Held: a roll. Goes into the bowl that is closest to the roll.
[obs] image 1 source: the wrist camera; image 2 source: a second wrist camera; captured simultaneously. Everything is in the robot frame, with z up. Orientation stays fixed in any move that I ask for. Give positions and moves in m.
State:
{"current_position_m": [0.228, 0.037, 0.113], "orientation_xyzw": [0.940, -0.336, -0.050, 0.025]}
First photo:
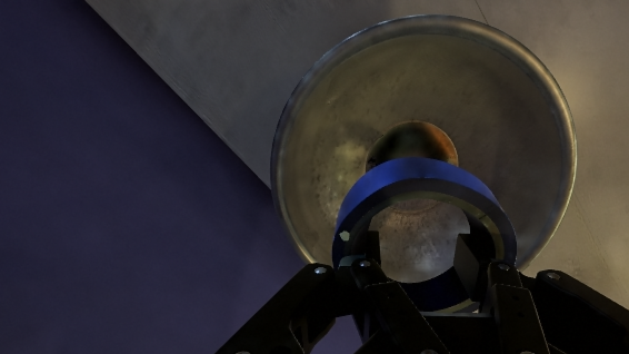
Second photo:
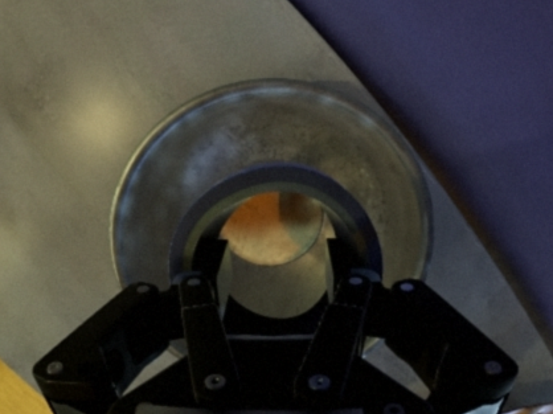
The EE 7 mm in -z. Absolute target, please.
[0.228, 0.037, 0.106]
